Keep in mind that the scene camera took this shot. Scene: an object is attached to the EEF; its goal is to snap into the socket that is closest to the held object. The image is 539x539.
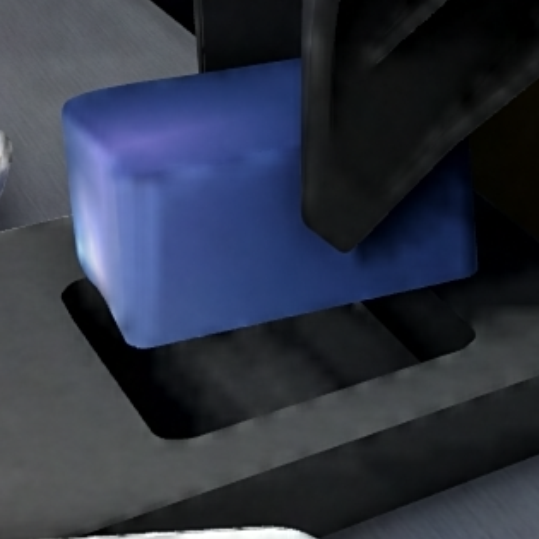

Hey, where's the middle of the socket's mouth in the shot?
[264, 313]

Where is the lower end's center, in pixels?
[268, 263]

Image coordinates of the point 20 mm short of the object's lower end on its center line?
[260, 174]

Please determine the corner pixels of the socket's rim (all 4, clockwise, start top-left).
[50, 286], [344, 209], [486, 341], [161, 448]

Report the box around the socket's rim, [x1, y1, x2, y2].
[50, 209, 486, 448]

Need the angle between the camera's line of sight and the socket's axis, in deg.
54 degrees

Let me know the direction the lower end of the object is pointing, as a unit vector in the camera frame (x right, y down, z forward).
[0.06, 0.89, 0.46]

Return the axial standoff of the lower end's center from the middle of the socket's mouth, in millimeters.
11.0 mm

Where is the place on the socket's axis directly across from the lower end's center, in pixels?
[265, 271]

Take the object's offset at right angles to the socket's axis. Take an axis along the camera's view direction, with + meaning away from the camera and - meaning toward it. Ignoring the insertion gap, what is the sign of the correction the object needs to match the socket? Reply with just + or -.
-

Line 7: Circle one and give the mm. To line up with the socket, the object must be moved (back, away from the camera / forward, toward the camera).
Forward, toward the camera, 3.2 mm

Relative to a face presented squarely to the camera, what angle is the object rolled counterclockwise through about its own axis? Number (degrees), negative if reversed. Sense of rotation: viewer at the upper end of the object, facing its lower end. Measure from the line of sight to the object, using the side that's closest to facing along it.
+17

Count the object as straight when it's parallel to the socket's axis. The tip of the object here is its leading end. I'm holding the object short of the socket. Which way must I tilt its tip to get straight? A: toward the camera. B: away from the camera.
B

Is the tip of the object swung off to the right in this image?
Yes.

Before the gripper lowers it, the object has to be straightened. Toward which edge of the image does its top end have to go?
Right

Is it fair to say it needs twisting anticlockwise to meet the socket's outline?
Yes

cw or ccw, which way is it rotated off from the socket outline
cw
